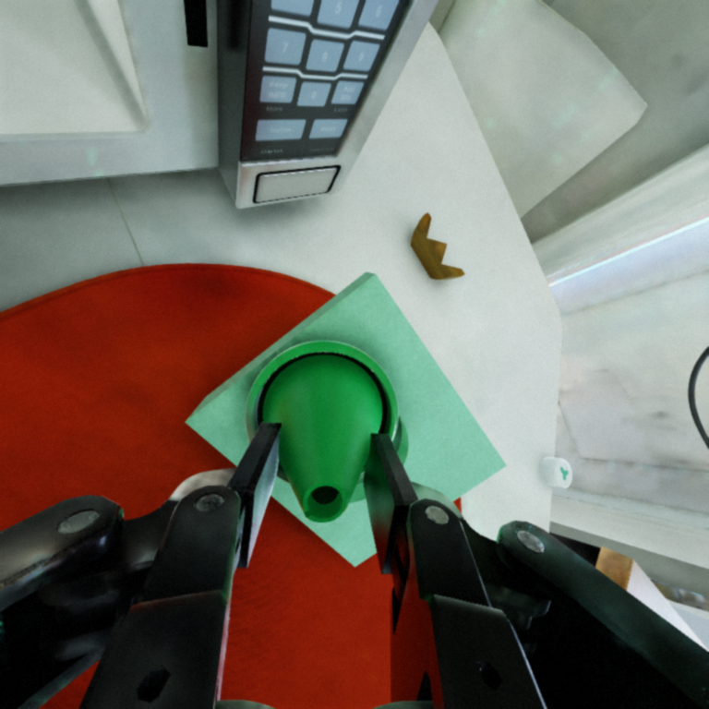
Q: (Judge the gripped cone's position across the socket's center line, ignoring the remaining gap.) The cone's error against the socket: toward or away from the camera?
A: Toward
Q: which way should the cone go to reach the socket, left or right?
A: right
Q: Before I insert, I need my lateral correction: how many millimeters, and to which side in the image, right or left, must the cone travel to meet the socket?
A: 8.7 mm, right
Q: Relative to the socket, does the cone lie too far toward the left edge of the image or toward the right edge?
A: It lies too far toward the left edge.
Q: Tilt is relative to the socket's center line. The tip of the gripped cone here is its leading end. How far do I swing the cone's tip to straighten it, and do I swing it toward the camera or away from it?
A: 10°, toward the camera
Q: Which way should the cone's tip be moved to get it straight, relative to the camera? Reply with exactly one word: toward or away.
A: toward
